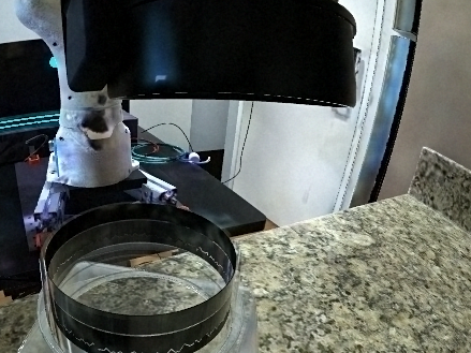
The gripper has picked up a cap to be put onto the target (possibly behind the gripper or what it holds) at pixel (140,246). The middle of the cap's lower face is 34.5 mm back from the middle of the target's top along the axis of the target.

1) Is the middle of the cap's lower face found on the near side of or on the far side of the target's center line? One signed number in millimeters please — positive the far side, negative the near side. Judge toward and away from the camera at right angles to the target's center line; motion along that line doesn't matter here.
12.0
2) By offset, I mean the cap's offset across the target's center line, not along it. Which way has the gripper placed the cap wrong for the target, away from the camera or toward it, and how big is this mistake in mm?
Away from the camera, 12.0 mm.
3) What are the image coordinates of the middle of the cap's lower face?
[231, 97]
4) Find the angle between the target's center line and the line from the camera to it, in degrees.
55.9 degrees
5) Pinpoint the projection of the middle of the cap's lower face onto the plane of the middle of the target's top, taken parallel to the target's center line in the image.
[215, 227]
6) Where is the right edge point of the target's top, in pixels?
[242, 255]
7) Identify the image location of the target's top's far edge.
[152, 201]
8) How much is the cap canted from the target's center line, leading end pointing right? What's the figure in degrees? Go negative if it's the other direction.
4.6
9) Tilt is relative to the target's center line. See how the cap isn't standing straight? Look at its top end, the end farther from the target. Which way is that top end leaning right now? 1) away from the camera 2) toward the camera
1
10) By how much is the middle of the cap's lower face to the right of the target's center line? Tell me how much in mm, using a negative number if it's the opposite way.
18.4
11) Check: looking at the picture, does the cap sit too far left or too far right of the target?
Too far right
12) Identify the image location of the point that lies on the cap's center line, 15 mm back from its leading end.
[231, 34]
